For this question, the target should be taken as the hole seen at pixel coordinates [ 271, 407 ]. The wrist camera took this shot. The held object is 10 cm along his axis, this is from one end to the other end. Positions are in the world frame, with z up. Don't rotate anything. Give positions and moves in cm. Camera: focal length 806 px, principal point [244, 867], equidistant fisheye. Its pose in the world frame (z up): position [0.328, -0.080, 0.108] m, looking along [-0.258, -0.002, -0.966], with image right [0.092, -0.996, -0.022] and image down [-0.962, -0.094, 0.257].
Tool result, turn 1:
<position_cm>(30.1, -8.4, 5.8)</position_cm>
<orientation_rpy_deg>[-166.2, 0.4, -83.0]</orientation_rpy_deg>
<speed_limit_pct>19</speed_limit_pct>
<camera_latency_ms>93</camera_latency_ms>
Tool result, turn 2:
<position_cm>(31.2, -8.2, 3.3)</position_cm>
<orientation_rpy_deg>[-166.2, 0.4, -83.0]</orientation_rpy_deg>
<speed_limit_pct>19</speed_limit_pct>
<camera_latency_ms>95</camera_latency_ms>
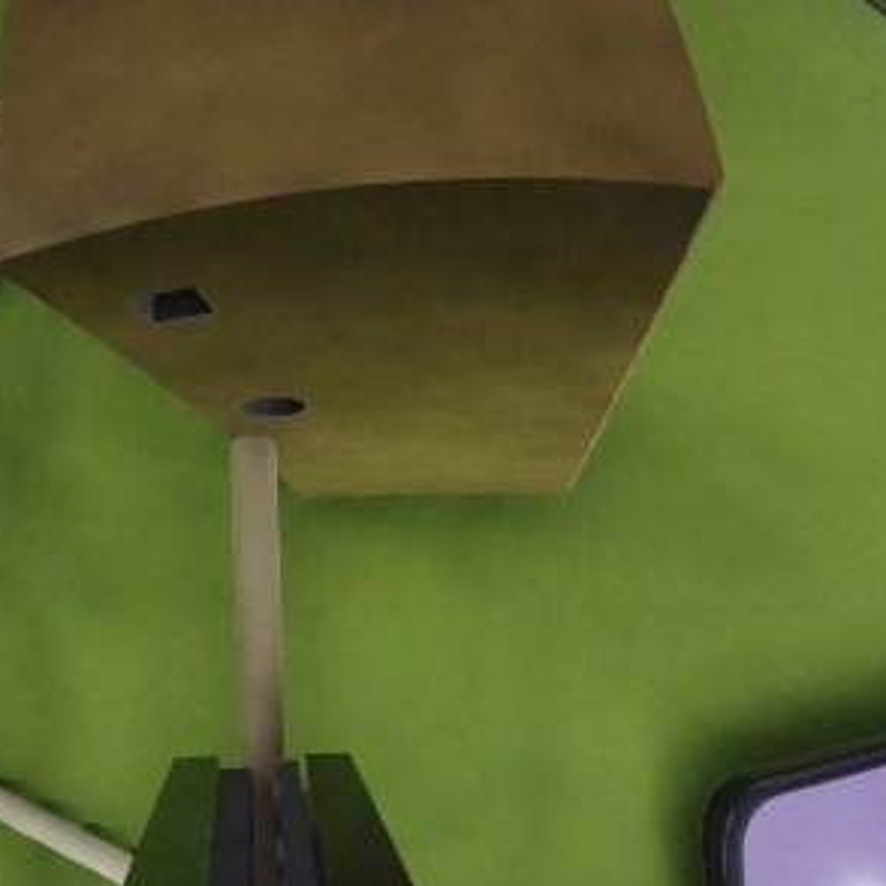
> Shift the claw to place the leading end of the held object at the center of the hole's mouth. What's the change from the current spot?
(0.0, -0.2, 1.0)

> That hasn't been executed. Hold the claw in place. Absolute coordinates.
(31.2, -8.2, 3.3)

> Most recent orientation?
[-166.2, 0.4, -83.0]
